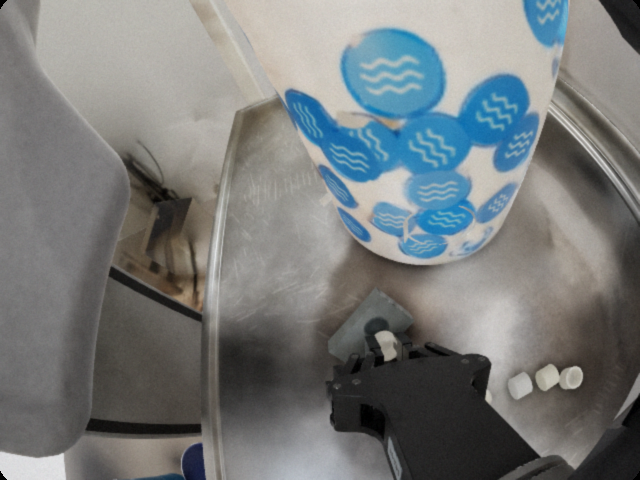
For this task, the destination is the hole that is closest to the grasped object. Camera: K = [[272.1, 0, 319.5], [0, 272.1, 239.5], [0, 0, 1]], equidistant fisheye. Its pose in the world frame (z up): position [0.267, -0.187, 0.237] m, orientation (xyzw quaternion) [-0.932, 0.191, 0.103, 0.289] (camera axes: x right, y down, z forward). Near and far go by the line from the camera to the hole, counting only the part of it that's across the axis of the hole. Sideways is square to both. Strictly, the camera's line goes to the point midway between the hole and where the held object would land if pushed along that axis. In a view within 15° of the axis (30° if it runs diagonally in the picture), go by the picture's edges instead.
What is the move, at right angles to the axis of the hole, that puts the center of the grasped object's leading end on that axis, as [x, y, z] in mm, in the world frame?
[-0.4, 8.6, 7.8]

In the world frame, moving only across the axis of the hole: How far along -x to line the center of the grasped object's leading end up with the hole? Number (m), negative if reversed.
0.000

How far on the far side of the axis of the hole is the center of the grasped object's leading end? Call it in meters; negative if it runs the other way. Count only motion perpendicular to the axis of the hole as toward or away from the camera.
0.012

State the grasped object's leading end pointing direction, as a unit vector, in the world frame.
[-0.05, 0.68, -0.73]

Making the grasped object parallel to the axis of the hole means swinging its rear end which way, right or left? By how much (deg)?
3° left

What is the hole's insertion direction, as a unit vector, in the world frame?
[0.00, 0.67, -0.74]

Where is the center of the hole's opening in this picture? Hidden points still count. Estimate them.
(376, 328)

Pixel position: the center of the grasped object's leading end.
(382, 341)

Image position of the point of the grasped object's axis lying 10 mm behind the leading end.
(385, 347)

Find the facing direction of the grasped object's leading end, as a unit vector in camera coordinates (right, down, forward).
[-0.03, -0.13, 0.99]

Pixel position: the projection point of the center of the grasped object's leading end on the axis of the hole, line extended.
(376, 329)

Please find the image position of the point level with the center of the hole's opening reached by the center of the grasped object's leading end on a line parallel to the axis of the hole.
(382, 340)

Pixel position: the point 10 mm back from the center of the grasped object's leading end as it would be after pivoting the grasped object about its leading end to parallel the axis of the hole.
(385, 347)
